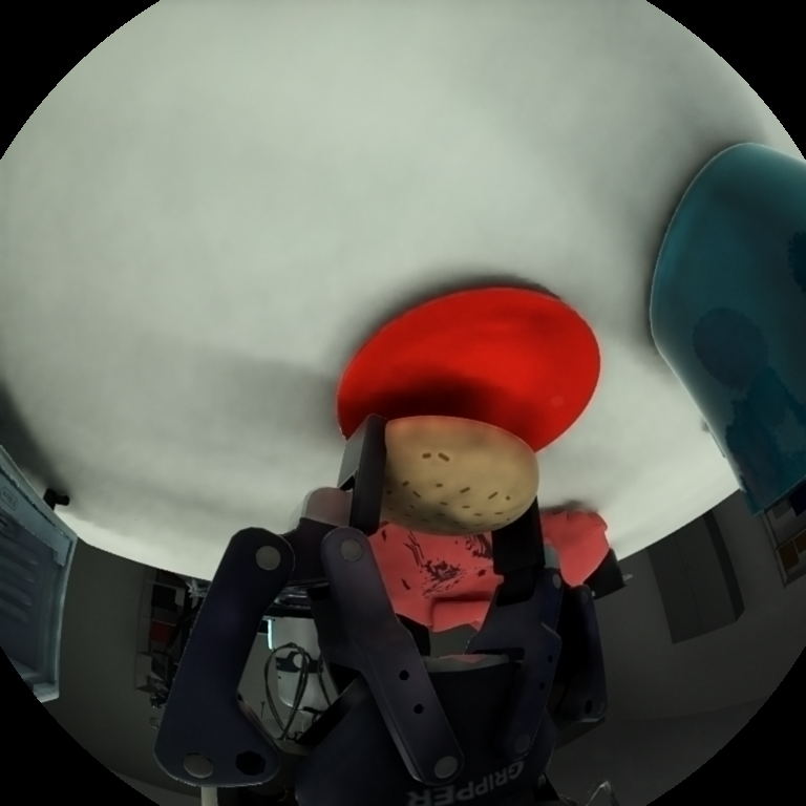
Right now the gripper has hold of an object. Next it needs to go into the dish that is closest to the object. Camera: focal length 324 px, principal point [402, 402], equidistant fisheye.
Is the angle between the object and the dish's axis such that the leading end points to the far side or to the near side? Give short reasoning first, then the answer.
Leading end at [445, 464]
20 mm back along its center line: [439, 515]
If it were straight, that would be at [454, 513]
The difference has a component of 0.6 px to the far side
At about 1.04 px/mm, that's 0.6 / 1.04 = 0.6 mm
Its tail end leans asin(0.6 / 20) = 2° that way, so its leading end points to the near side
Answer: near side
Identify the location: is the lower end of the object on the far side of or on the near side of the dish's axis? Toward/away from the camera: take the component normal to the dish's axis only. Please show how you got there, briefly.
Leading end at [445, 464], dish at [476, 414]
Gap along the axis ≈ 11.7 mm
Pushed straight in, it lands at [440, 438]
Its miss has a component of 14.7 px to the far side
Scale that way ≈ 1.53 px/mm
Offset = 14.7 / 1.53 = 9.6 mm
Answer: far side
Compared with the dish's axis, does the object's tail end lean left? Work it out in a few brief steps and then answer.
Leading end at [445, 464]
20 mm back along its center line: [439, 515]
If it were straight, that would be at [454, 513]
The difference has a component of 14.4 px left
At about 2.92 px/mm, that's 14.4 / 2.92 = 4.9 mm
Its tail end leans asin(4.9 / 20) = 14° that way, so its leading end points right
Answer: yes
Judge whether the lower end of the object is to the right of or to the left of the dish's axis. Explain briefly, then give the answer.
Leading end at [445, 464], dish at [476, 414]
Gap along the axis ≈ 11.7 mm
Pushed straight in, it lands at [440, 438]
Its miss has a component of 41.0 px left
Scale that way ≈ 2.64 px/mm
Offset = 41.0 / 2.64 = 15.5 mm
Answer: left
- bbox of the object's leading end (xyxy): [357, 412, 535, 495]
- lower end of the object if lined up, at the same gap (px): [484, 440]
